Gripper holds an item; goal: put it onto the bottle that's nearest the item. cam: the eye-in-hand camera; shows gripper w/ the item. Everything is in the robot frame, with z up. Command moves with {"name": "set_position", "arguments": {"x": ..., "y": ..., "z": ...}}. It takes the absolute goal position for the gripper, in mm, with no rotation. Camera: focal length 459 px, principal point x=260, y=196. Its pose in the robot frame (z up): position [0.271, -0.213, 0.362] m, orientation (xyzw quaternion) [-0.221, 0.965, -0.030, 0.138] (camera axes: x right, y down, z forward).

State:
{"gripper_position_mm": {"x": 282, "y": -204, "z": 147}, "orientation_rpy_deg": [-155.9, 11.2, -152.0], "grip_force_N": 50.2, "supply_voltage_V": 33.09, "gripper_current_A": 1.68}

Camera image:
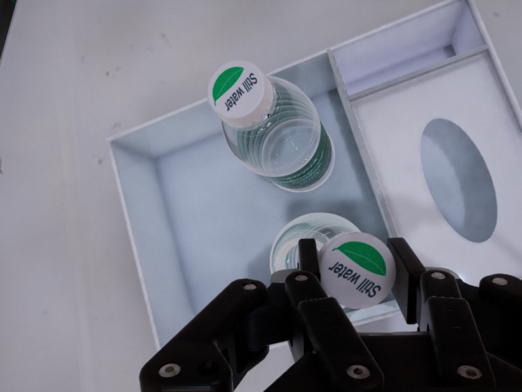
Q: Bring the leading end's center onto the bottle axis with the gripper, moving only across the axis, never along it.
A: {"name": "set_position", "arguments": {"x": 304, "y": -194, "z": 147}}
